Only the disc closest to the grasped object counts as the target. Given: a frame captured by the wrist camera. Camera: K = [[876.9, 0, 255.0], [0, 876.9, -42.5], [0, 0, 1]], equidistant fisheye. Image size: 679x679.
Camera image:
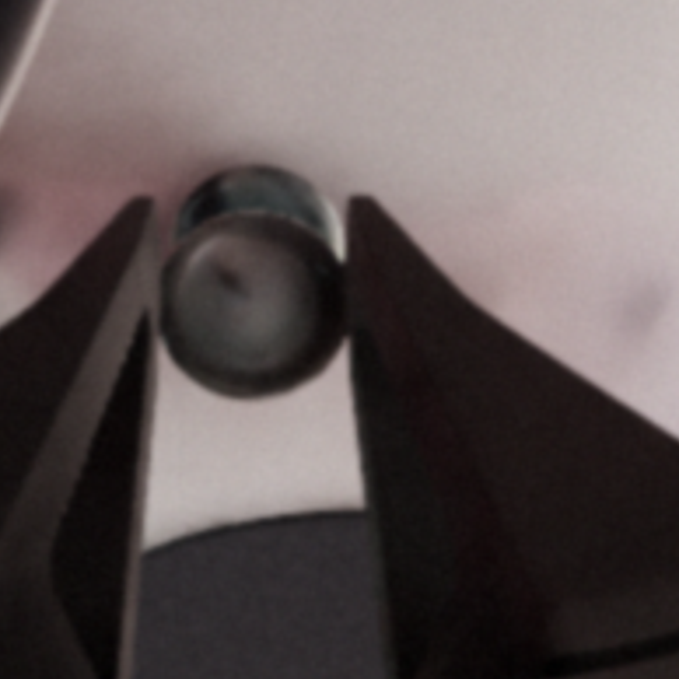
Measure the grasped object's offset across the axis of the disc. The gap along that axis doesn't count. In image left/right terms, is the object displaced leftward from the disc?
No

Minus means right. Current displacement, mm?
-0.9 mm

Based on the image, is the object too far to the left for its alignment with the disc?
No

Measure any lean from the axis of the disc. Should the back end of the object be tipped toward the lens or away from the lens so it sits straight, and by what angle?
Away from the lens, 38°

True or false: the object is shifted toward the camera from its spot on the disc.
True

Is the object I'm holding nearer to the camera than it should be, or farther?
It's nearer than it should be.

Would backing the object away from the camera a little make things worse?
No
